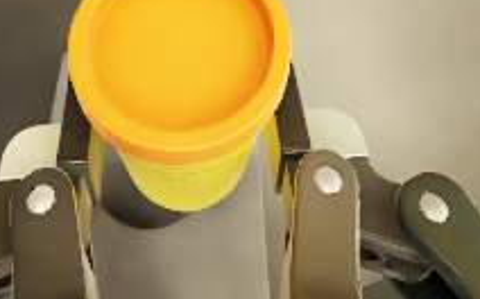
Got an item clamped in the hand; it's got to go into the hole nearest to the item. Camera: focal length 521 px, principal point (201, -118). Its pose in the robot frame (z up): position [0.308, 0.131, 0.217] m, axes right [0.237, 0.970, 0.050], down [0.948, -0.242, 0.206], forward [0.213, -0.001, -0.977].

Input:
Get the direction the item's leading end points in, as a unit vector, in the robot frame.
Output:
[0.86, -0.17, -0.48]
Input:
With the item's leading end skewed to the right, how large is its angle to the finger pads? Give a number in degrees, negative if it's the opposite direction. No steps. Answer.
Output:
0
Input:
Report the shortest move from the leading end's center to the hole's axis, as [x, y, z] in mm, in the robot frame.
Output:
[-4.2, -10.6, -2.8]
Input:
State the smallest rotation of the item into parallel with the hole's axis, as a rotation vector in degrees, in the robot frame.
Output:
[1, 5, -1]
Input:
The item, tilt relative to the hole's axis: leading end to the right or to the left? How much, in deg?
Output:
0°
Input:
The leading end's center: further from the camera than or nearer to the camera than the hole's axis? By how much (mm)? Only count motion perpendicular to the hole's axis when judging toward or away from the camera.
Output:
nearer, 4.6 mm
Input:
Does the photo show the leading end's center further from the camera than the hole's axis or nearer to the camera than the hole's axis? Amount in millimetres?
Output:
nearer, 4.6 mm
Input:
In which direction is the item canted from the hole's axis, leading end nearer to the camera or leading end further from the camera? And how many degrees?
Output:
nearer, 5°
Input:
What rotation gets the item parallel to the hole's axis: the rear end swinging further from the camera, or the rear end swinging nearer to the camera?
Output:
nearer
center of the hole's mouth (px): (152, 148)
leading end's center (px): (186, 137)
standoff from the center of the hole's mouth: 18.8 mm
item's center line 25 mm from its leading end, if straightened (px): (185, 102)
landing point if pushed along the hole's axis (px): (187, 158)
